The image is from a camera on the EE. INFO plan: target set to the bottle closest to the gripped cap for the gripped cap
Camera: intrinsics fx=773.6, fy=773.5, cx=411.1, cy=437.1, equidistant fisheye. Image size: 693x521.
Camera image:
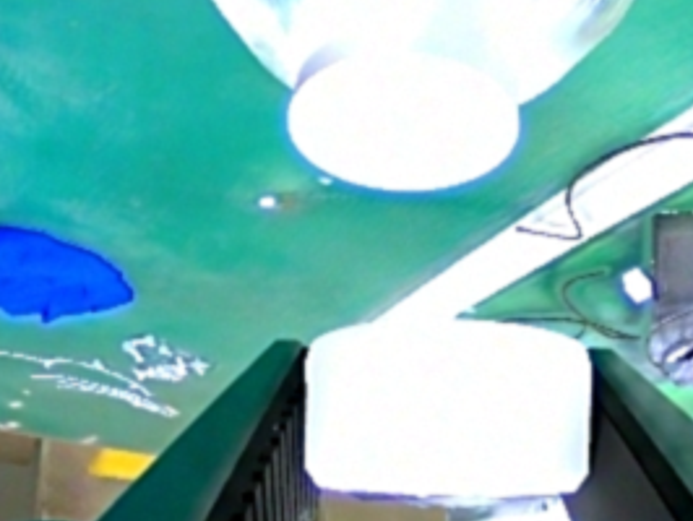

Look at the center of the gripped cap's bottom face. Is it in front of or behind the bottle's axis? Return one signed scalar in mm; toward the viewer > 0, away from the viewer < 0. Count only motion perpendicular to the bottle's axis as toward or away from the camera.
-9
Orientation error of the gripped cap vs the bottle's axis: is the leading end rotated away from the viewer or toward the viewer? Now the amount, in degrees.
toward, 8 degrees
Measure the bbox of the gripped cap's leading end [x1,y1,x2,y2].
[308, 318, 590, 379]
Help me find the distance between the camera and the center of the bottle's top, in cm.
10.4 cm
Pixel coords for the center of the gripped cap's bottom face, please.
[448, 354]
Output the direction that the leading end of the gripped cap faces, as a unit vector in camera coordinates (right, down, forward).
[0.03, -0.99, 0.11]
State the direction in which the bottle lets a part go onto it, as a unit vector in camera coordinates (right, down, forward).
[0.03, -0.97, 0.25]
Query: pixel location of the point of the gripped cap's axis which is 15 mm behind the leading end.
[446, 472]
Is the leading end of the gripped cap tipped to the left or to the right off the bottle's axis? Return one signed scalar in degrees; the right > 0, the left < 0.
0
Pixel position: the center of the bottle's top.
[403, 129]
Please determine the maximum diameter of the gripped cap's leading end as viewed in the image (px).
282 px
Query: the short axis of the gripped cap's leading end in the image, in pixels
61 px
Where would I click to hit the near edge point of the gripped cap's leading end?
[455, 318]
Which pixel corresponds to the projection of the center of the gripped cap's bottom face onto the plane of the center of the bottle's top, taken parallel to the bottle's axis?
[451, 168]
